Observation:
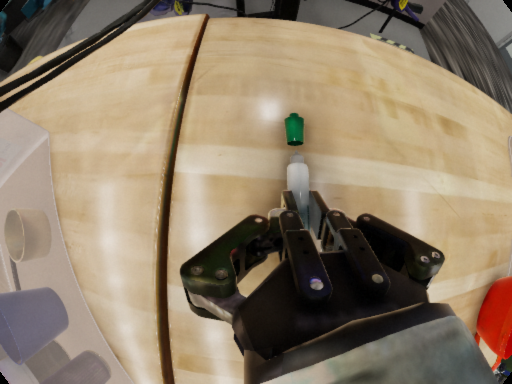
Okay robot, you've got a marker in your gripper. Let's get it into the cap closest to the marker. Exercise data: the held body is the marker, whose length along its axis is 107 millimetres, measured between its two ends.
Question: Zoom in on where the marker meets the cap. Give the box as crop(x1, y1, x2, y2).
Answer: crop(260, 110, 360, 210)
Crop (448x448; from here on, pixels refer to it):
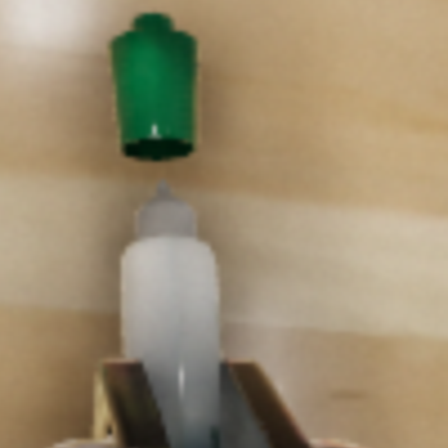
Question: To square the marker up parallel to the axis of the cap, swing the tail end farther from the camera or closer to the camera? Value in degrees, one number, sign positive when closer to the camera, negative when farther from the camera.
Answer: -11
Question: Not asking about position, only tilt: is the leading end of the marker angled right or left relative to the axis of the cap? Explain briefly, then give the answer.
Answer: Leading end at [162, 180]
30 mm back along its center line: [171, 328]
If it were straight, that would be at [165, 335]
The difference has a component of 5.7 px right
At about 5.43 px/mm, that's 5.7 / 5.43 = 1.0 mm
Its tail end leans asin(1.0 / 30) = 2° that way, so its leading end points left
Answer: left
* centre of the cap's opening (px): [158, 149]
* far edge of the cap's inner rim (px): [158, 160]
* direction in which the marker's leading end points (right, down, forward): [0.01, -0.96, 0.29]
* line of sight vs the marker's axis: 62 degrees
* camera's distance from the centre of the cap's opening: 18.7 cm
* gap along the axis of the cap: 5.7 mm
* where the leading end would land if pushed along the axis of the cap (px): [161, 152]
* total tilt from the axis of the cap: 11 degrees
